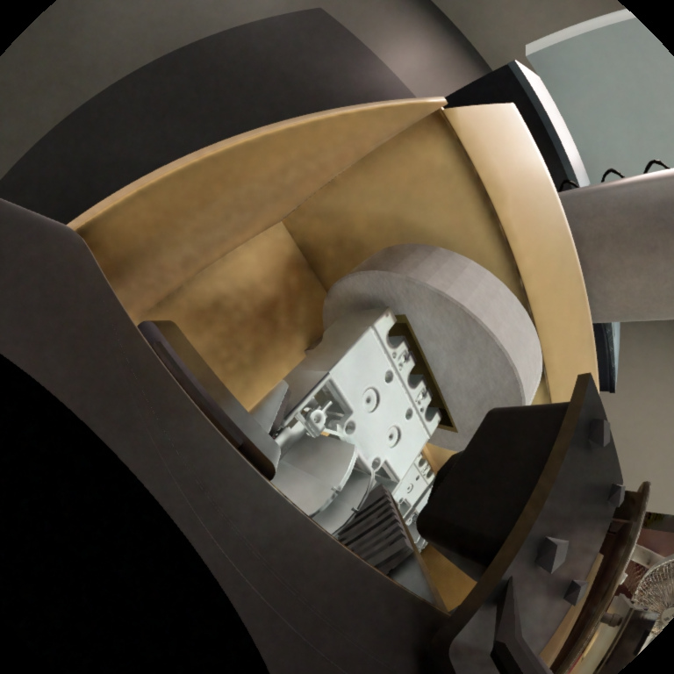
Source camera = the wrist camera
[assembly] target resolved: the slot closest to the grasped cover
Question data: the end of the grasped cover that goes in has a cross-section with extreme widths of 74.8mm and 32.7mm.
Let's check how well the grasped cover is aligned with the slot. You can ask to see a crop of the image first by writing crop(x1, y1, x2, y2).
crop(150, 160, 520, 530)
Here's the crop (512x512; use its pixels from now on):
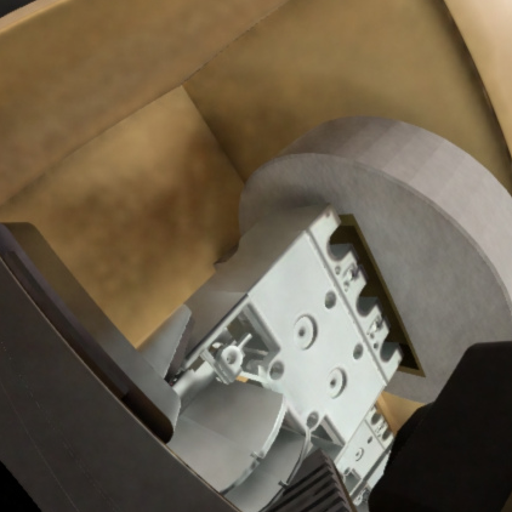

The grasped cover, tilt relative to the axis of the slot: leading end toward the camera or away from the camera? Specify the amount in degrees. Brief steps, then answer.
Leading end at [339, 287]
50 mm back along its center line: [264, 382]
If it were straight, that would be at [255, 380]
The difference has a component of 3.1 px toward the camera
At about 0.7 px/mm, that's 3.1 / 0.7 = 4.4 mm
Its back end leans asin(4.4 / 50) = 5° that way, so its leading end points away from the camera
Final answer: 5° away

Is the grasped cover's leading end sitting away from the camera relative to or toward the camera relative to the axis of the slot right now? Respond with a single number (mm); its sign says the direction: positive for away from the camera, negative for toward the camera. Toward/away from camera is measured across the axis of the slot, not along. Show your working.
Leading end at [339, 287], slot at [359, 302]
Gap along the axis ≈ 4.4 mm
Pushed straight in, it lands at [345, 280]
Its miss has a component of 8.0 px toward the camera
Scale that way ≈ 1.28 px/mm
Offset = 8.0 / 1.28 = 6.2 mm
Final answer: -6.2

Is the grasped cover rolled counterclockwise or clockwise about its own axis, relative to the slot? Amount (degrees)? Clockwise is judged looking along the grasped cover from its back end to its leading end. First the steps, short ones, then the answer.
Across its leading end, its midline runs from [296, 208] to [372, 351]
Matched to the slot, that would run from [297, 208] to [372, 351]
So it's rolled about 0°
Final answer: 0°
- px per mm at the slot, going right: 2.4
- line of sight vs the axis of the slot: 59°
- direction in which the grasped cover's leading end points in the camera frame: [0.60, -0.59, 0.54]
